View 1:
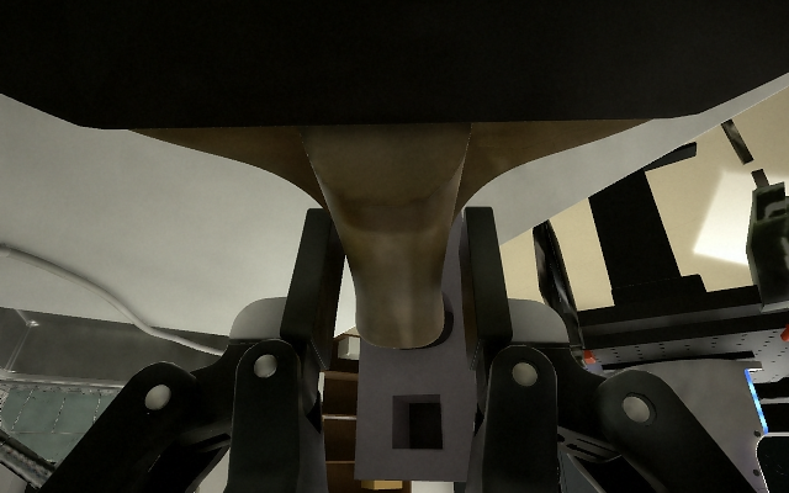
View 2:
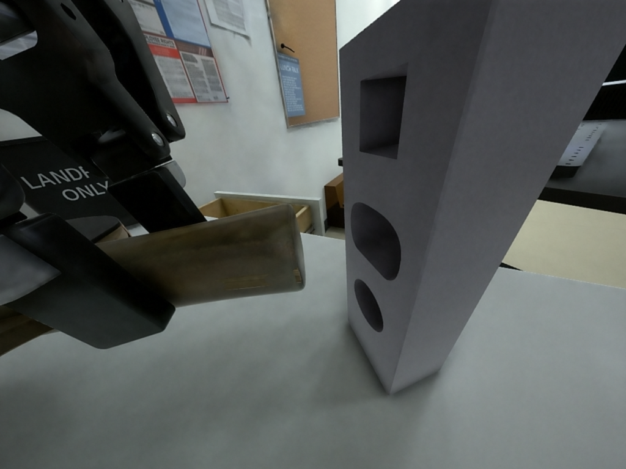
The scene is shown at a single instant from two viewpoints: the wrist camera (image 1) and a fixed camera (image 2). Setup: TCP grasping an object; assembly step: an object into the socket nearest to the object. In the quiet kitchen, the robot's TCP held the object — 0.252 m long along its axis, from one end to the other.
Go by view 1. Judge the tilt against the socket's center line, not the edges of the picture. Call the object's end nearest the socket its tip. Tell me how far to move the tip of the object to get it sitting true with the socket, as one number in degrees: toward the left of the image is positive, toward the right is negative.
-12.4°
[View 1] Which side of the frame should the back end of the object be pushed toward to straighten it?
Left
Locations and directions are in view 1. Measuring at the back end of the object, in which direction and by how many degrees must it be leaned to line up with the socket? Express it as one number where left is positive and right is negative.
+12.4°
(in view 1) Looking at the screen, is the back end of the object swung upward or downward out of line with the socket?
upward
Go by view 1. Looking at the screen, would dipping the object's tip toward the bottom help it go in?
No
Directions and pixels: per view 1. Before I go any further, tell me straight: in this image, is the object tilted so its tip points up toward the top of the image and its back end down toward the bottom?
No
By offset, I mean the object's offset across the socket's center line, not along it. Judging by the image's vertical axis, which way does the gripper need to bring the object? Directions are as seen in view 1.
Up
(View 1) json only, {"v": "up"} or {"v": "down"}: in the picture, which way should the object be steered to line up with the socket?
{"v": "up"}
